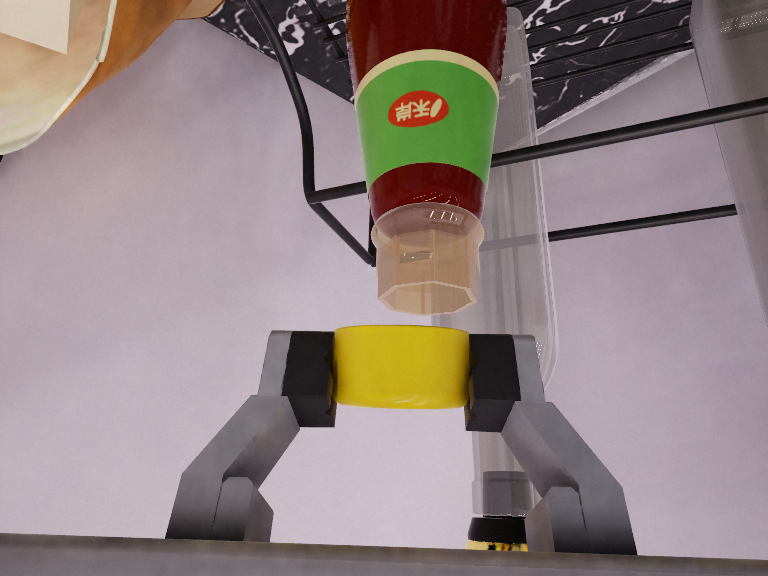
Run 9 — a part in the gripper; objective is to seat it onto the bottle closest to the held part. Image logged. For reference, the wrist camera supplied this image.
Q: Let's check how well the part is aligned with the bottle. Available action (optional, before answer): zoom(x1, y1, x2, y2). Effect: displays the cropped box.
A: zoom(270, 170, 530, 430)
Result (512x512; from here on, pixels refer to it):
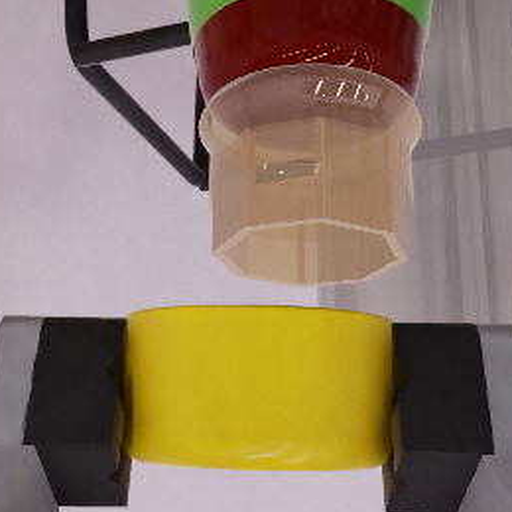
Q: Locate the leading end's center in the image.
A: (259, 318)
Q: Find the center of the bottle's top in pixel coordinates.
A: (310, 255)
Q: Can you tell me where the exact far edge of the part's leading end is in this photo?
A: (262, 329)
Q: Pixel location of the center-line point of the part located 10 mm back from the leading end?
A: (257, 404)
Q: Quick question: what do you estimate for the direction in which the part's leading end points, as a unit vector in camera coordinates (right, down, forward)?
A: [0.02, -0.98, 0.18]
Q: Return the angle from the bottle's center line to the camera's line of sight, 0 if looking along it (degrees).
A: 69
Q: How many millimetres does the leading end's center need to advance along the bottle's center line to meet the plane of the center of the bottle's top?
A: 11.7 mm
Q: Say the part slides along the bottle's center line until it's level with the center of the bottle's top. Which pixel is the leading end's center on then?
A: (260, 226)
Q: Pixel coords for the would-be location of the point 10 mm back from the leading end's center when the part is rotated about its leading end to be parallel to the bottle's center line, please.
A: (258, 402)
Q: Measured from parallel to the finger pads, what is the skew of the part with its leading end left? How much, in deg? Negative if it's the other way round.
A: 0
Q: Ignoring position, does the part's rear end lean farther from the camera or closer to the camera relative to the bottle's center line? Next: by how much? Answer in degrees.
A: 12° farther
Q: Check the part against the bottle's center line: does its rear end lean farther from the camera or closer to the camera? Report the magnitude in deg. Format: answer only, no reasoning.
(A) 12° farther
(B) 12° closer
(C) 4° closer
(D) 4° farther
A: A
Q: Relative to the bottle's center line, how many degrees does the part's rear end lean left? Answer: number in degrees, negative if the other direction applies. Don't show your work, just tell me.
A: 1
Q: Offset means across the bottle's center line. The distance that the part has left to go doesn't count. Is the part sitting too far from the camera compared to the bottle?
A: No
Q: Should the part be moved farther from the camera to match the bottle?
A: Yes
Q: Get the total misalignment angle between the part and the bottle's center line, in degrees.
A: 12
